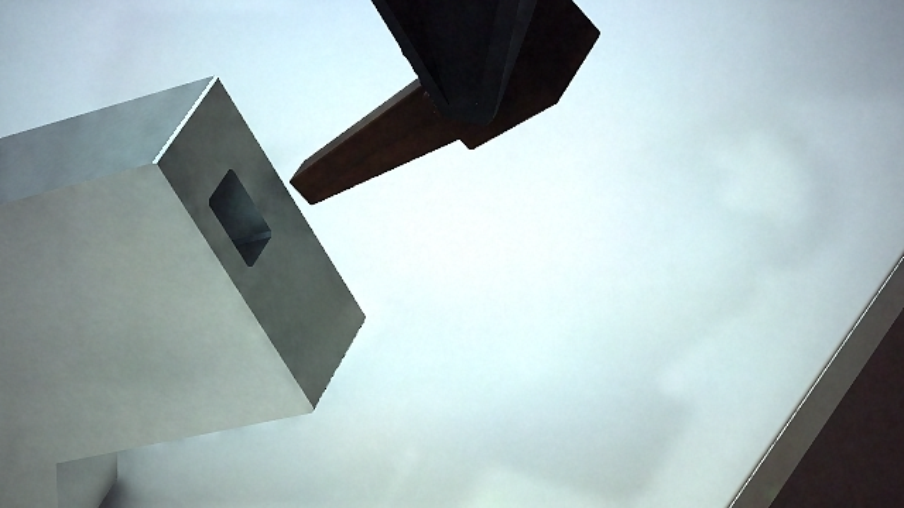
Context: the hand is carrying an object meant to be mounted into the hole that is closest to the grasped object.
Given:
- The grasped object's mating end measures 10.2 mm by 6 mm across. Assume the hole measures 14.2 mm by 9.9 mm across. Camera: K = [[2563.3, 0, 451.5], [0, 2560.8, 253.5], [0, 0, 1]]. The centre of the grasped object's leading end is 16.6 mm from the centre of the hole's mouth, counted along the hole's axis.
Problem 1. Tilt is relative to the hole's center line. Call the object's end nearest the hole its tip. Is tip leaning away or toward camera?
away
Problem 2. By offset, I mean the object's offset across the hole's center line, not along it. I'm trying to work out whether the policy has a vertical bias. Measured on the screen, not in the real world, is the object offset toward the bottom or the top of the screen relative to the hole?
Top
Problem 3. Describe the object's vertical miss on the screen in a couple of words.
Too far up
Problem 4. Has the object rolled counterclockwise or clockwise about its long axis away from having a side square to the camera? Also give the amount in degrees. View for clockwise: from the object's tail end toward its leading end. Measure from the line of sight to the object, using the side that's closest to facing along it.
18° counterclockwise
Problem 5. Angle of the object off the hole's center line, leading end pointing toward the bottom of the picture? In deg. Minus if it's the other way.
+11
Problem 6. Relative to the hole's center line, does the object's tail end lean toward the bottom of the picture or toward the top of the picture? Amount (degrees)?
11° up
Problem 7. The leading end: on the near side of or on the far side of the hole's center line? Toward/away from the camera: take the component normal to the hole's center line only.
Near side
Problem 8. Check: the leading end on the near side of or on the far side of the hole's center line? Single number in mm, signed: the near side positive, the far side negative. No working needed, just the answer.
+3
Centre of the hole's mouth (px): [240, 218]
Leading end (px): [306, 184]
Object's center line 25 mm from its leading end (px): [404, 127]
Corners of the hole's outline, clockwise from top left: [231, 166], [273, 233], [250, 269], [207, 202]
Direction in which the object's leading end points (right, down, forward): [-0.64, 0.33, 0.70]
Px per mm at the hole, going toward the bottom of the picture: 6.1
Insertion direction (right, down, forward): [-0.83, 0.19, 0.53]
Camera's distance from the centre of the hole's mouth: 42.2 cm
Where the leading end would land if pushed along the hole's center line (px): [225, 204]
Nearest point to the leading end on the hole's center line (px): [321, 197]
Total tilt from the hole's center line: 17°
